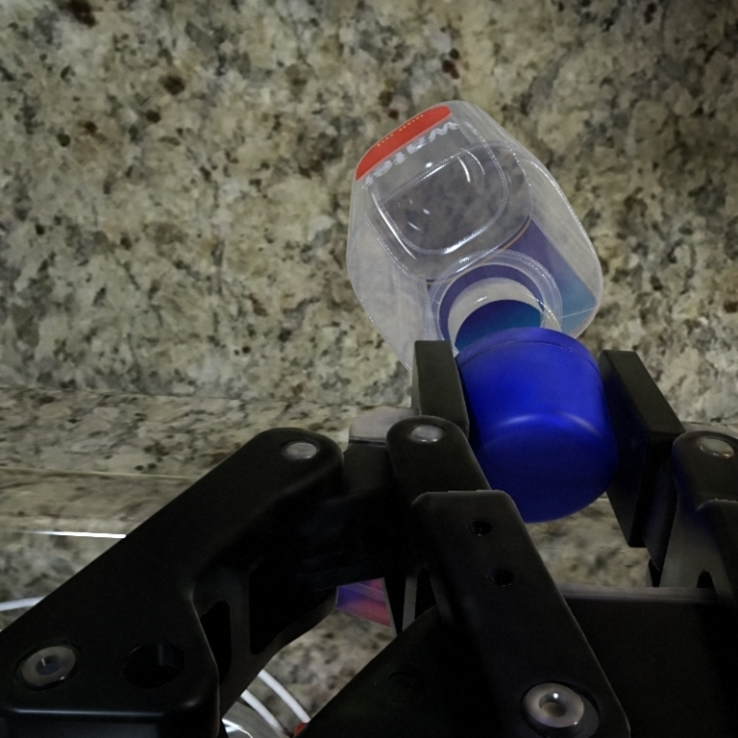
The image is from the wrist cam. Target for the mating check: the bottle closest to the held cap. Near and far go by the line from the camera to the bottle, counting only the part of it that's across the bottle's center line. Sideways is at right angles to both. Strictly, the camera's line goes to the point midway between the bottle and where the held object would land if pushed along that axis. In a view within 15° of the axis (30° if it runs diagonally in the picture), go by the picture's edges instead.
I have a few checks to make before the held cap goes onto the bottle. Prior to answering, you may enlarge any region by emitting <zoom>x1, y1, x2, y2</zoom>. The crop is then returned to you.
<zoom>300, 240, 590, 530</zoom>
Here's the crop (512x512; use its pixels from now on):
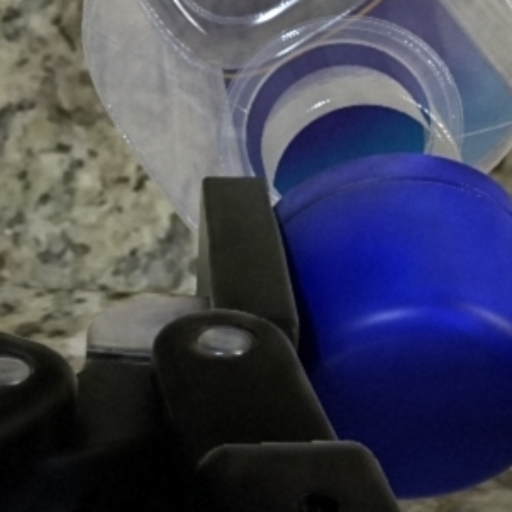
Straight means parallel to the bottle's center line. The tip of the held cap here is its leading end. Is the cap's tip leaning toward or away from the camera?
It's leaning toward the camera.
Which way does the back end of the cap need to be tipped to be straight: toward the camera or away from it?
The back end needs to be tipped toward the camera.
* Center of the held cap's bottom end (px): (387, 257)
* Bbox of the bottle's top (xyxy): [257, 89, 464, 282]
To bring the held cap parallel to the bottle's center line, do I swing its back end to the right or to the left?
Right
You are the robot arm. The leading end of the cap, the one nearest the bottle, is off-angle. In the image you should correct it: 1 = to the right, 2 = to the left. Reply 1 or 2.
2
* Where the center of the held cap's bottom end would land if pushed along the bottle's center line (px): (361, 192)
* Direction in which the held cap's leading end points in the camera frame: [0.01, -0.67, 0.74]
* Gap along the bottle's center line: 19.8 mm
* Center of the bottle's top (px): (361, 188)
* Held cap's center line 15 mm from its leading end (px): (404, 357)
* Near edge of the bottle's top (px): (324, 97)
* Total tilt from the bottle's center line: 20 degrees
